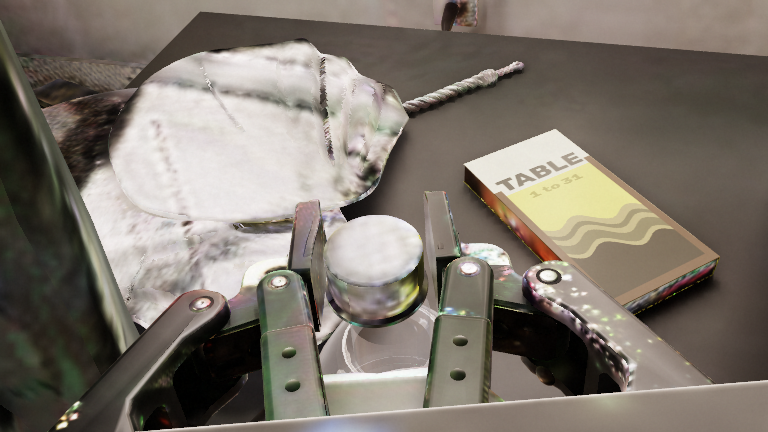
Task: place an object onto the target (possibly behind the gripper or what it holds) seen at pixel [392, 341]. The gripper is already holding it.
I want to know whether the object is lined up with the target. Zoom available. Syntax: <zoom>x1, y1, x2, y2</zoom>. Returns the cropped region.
<zoom>230, 140, 490, 400</zoom>
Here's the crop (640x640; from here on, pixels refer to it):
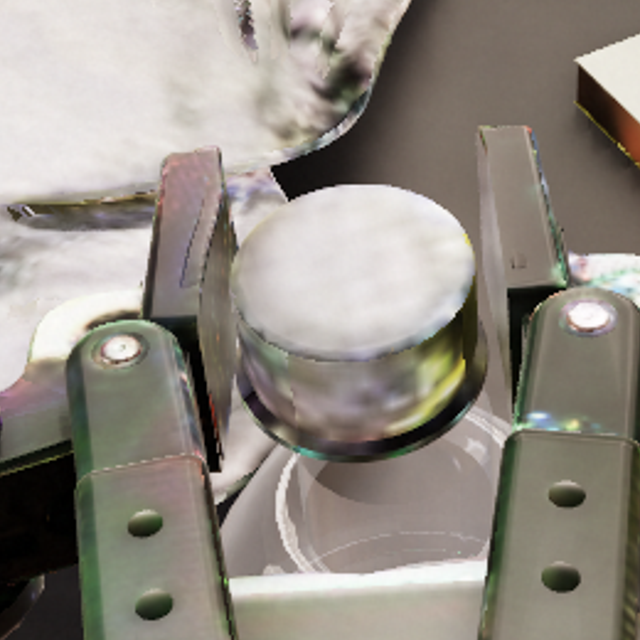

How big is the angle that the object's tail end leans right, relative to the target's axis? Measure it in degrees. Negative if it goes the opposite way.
0

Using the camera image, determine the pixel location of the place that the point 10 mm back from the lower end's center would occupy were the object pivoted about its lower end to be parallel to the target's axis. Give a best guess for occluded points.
(355, 309)

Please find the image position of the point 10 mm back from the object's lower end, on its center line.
(355, 310)

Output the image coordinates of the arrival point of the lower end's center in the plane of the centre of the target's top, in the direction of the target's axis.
(372, 460)

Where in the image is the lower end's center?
(362, 363)

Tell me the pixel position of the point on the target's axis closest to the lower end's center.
(389, 399)

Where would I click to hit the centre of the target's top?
(399, 496)

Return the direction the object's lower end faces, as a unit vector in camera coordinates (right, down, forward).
[0.07, 0.73, 0.68]

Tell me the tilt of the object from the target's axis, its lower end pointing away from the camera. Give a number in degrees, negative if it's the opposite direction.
1

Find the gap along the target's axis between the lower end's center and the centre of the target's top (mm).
20

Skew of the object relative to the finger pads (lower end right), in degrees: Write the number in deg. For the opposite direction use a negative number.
0

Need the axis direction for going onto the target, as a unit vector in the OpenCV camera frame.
[0.07, 0.74, 0.67]

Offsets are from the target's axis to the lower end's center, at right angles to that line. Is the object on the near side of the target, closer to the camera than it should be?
No

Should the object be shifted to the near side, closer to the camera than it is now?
Yes
